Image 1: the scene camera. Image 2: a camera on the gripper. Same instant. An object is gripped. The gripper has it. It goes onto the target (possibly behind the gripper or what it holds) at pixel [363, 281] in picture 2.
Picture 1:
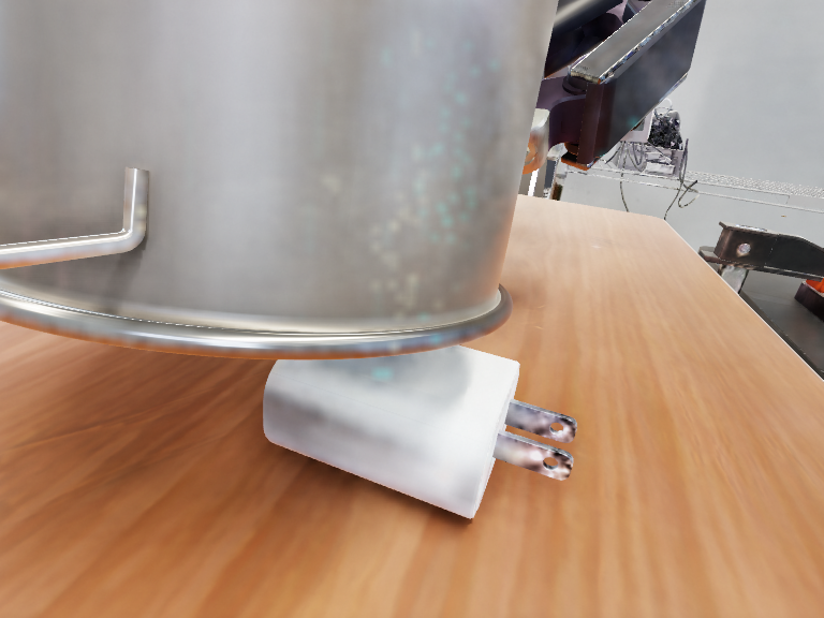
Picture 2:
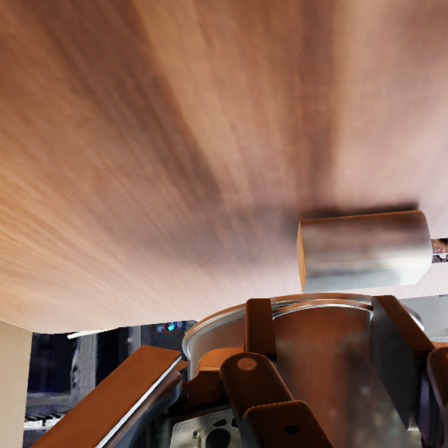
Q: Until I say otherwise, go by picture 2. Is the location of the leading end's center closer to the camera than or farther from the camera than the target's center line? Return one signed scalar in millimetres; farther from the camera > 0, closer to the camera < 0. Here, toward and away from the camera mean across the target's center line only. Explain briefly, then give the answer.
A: Picture 2: leading end at (301, 339), target at (363, 281)
Picture 1: leading end at (269, 268), target at (404, 357)
Let g be the gap along the axis, d the offset away from picture 2's camera, and s the offset to the right in picture 2
s ≈ -27.4 mm
In picture 2 it looks 19.8 mm out along the axis: 0.97 g + 0.25 d + 0.02 s = 19.8
In picture 1 it looks 14.0 mm out along the axis: 0.88 g - 0.47 d - 0.1 s = 14.0
Solving: g = 18.3 mm, d = 10.3 mm
So: +10.3
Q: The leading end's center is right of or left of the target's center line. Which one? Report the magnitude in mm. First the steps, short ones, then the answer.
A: Leading end at (301, 339), target at (363, 281)
Gap along the axis ≈ 18.3 mm
Pushed straight on, it lands at (296, 295)
Its miss has a component of 67.9 px left
Scale that way ≈ 2.48 px/mm
Offset = 67.9 / 2.48 = 27.4 mm
So: 27.4 mm left
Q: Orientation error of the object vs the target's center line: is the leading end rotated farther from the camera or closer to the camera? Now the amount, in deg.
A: 9° farther
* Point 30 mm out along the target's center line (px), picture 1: (421, 224)
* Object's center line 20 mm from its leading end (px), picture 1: (277, 164)
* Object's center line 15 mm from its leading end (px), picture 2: (305, 376)
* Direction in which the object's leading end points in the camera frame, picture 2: [-0.05, -0.86, 0.51]
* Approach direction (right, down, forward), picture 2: [-0.07, -0.92, 0.38]
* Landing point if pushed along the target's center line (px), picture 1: (269, 349)
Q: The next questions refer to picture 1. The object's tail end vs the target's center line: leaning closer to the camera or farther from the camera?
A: Farther
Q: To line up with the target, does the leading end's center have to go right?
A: Yes
